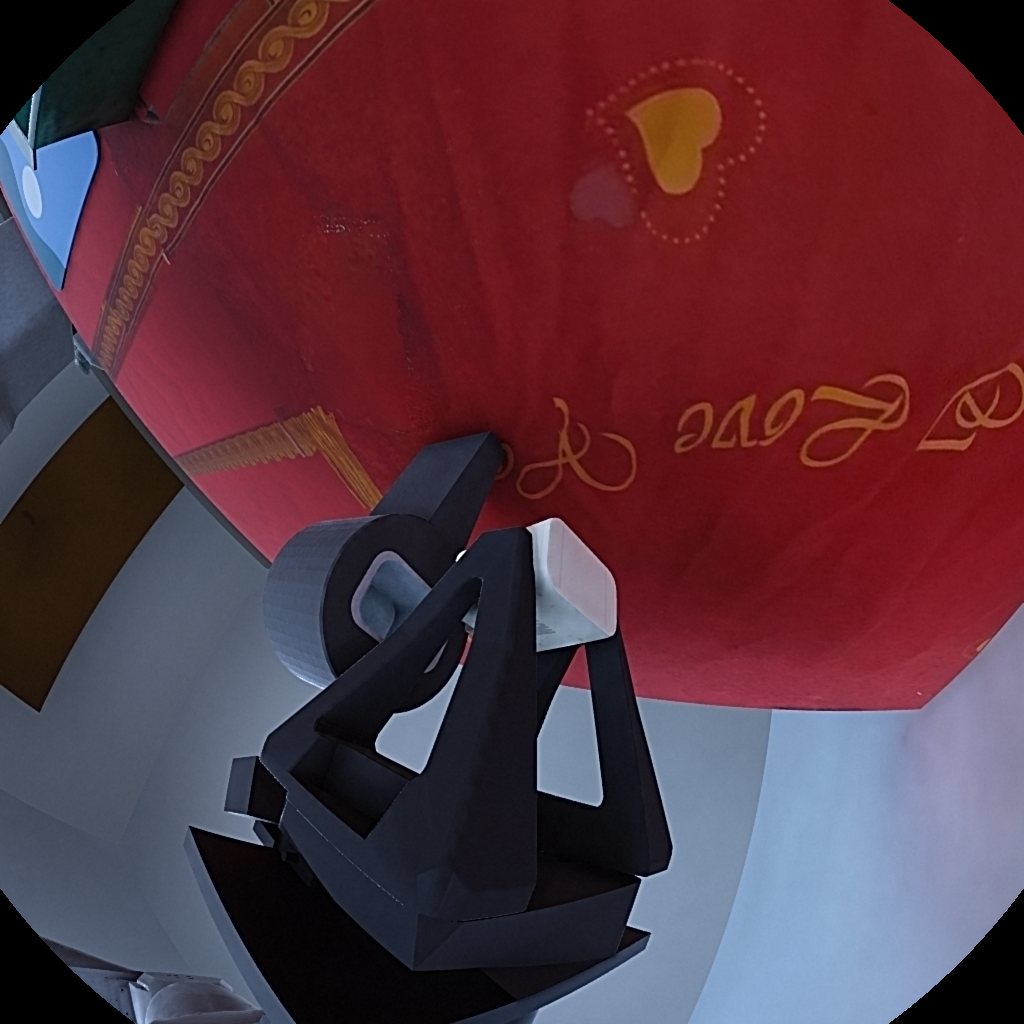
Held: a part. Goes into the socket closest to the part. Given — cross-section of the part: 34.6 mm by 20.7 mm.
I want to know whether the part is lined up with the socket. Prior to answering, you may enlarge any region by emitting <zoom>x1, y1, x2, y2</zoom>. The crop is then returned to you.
<zoom>200, 420, 610, 830</zoom>
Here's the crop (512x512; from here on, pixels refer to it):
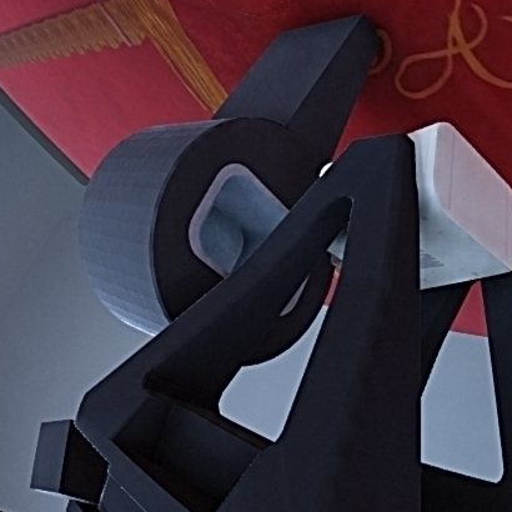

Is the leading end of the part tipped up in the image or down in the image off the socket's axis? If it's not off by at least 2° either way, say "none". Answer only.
down

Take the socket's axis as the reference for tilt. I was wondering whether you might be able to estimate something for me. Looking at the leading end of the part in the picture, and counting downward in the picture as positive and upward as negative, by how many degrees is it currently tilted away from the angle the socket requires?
+15°

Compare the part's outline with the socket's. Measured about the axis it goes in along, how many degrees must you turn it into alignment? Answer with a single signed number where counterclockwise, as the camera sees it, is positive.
-5 degrees

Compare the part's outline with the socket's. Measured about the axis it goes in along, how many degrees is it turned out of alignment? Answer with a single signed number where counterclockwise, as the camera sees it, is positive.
+5 degrees

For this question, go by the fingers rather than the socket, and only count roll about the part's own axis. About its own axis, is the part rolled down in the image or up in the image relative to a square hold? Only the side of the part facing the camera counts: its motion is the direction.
up

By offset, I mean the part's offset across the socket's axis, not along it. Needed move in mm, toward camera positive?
8.9 mm
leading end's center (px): [316, 243]
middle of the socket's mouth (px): [259, 243]
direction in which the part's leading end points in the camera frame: [-0.79, 0.32, 0.52]
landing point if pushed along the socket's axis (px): [285, 240]
